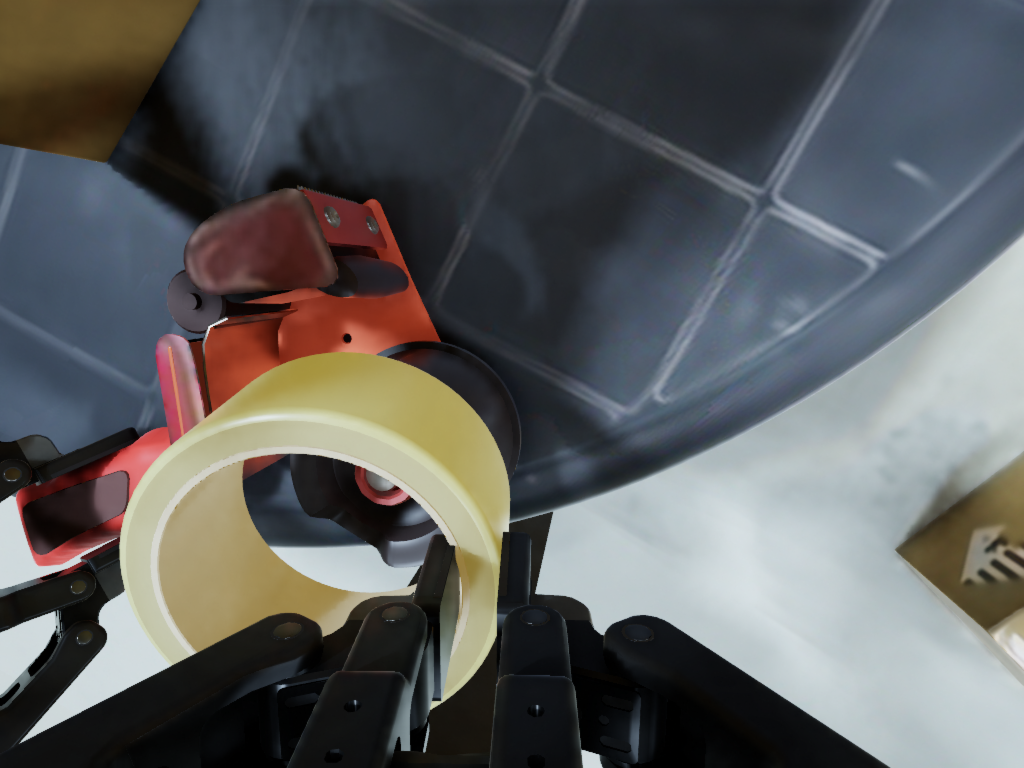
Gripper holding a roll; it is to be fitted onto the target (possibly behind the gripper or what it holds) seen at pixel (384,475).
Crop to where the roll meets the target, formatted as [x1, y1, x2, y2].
[70, 240, 560, 730]
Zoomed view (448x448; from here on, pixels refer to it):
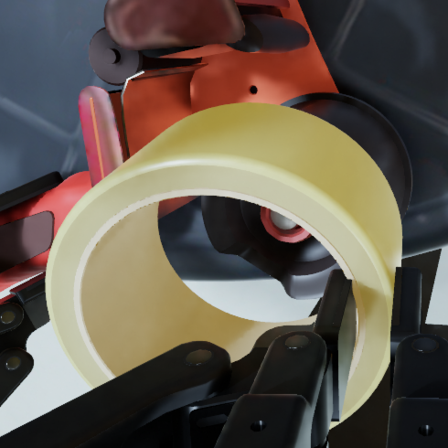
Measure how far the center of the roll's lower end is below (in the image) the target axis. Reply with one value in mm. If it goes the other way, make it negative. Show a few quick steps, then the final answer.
Leading end at [264, 232], target at [287, 215]
Gap along the axis ≈ 12.5 mm
Pushed straight on, it lands at [277, 221]
Its miss has a component of 7.0 px toward the bottom of the picture
Scale that way ≈ 2.54 px/mm
Offset = 7.0 / 2.54 = 2.8 mm
Answer: 2.8
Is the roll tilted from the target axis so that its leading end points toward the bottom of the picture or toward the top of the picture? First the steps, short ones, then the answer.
Leading end at [264, 232]
30 mm back along its center line: [240, 281]
If it were straight, that would be at [226, 266]
The difference has a component of 15.2 px toward the bottom of the picture
At about 3.08 px/mm, that's 15.2 / 3.08 = 4.9 mm
Its rear end leans asin(4.9 / 30) = 9° that way, so its leading end points toward the top of the picture
Answer: up
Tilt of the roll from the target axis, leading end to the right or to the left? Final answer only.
left
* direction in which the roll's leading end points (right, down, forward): [0.02, -0.33, 0.94]
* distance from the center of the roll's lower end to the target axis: 5.0 mm
